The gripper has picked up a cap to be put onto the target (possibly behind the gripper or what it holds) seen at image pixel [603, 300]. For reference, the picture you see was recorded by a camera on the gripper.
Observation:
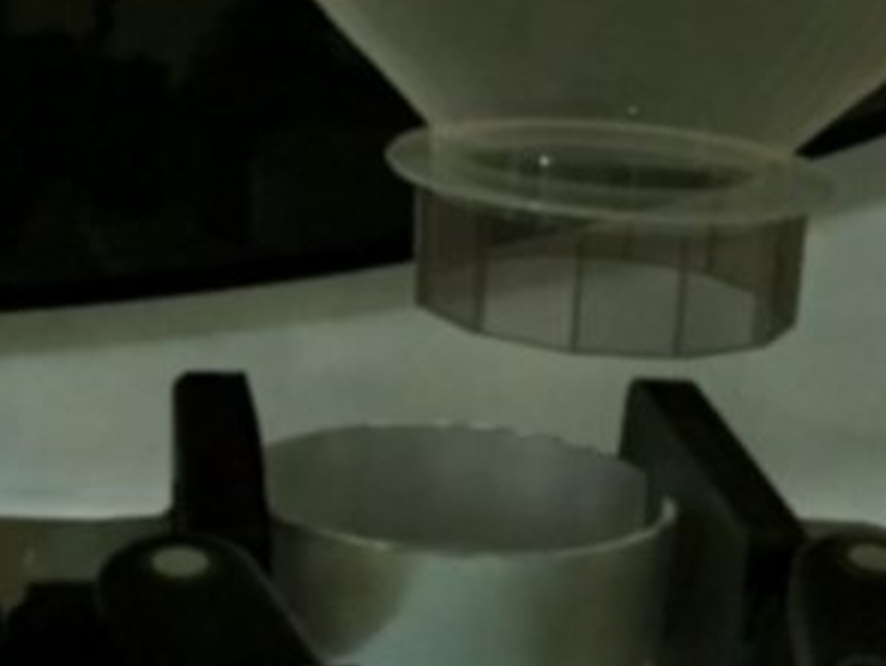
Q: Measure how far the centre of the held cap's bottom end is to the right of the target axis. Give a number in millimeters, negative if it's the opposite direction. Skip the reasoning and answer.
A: -11.9
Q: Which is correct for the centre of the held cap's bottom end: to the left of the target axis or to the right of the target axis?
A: left
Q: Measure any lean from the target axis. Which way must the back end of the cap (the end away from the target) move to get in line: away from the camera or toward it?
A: Away from the camera
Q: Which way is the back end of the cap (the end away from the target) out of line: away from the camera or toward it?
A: Toward it
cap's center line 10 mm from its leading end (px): x=449, y=584
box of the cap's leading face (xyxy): [237, 421, 675, 557]
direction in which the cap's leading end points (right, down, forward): [0.01, -0.96, -0.28]
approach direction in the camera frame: [-0.01, -0.94, -0.34]
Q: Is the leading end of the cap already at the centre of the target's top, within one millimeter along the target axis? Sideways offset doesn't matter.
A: no
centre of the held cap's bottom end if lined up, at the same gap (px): x=587, y=482
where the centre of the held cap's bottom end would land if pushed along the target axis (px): x=468, y=298
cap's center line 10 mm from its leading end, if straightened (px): x=449, y=581
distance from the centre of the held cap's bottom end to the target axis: 12.2 mm
